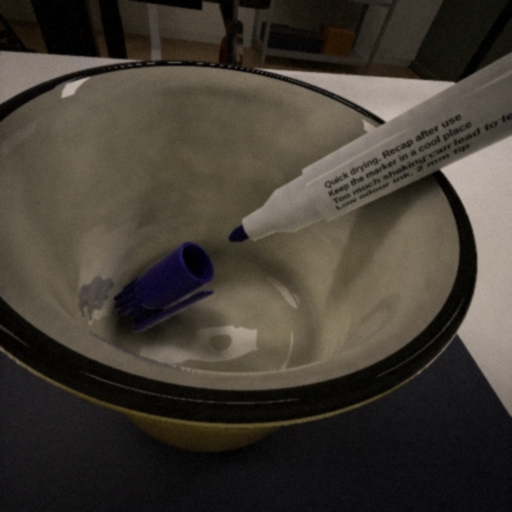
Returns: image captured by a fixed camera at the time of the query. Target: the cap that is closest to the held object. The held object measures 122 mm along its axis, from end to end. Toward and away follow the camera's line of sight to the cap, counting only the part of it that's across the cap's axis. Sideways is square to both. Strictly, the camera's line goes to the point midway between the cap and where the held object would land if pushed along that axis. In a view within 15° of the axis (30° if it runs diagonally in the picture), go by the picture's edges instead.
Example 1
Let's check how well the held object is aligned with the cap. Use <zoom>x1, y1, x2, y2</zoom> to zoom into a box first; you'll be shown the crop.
<zoom>140, 180, 350, 390</zoom>
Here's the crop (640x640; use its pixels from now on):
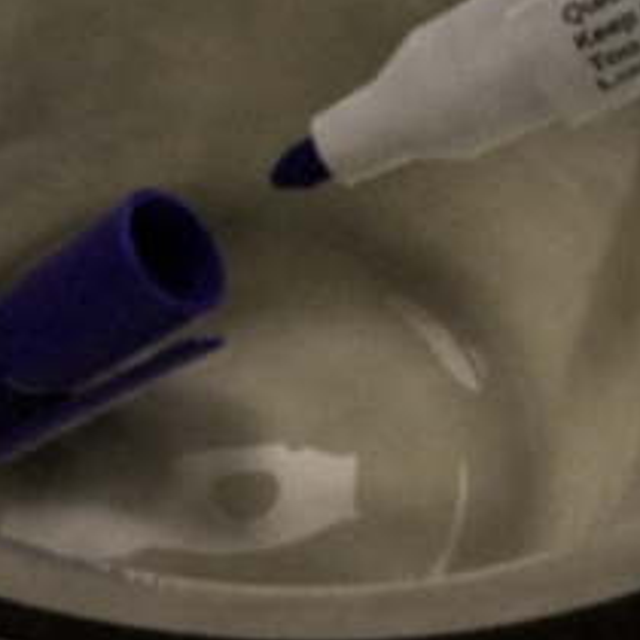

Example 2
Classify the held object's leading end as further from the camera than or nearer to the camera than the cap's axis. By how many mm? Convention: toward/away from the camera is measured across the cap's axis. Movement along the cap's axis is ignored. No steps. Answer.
4.0 mm nearer

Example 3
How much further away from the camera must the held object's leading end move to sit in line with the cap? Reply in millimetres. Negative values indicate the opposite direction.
4.0

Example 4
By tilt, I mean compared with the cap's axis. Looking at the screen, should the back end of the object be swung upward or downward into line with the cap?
upward

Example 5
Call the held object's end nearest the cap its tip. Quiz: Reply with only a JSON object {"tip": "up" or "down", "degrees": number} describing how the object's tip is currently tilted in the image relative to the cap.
{"tip": "up", "degrees": 5}
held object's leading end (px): (272, 182)
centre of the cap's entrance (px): (176, 249)
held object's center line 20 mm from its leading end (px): (448, 91)
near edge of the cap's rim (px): (144, 270)
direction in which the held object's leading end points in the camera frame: [-0.83, 0.38, 0.41]

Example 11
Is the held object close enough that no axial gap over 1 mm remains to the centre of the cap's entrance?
no
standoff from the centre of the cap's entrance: 16.9 mm
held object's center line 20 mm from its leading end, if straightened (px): (437, 73)
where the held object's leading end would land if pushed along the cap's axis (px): (155, 258)
